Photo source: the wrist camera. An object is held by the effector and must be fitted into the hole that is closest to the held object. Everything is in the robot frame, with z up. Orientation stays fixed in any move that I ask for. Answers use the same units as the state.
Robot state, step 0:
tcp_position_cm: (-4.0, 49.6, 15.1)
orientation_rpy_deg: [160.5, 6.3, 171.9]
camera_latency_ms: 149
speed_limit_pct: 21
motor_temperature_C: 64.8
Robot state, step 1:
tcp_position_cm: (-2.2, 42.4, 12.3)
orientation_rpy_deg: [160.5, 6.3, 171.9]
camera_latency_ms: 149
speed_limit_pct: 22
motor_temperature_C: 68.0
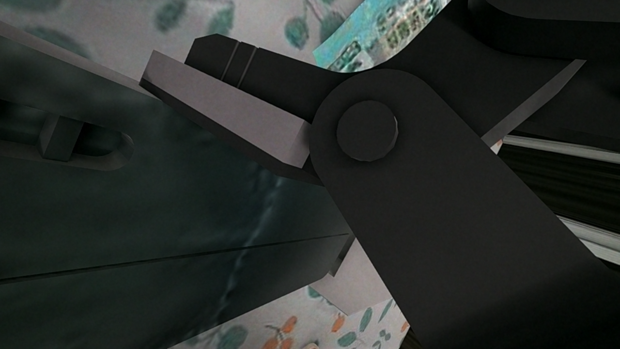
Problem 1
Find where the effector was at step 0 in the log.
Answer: (-4.0, 49.6, 15.1)
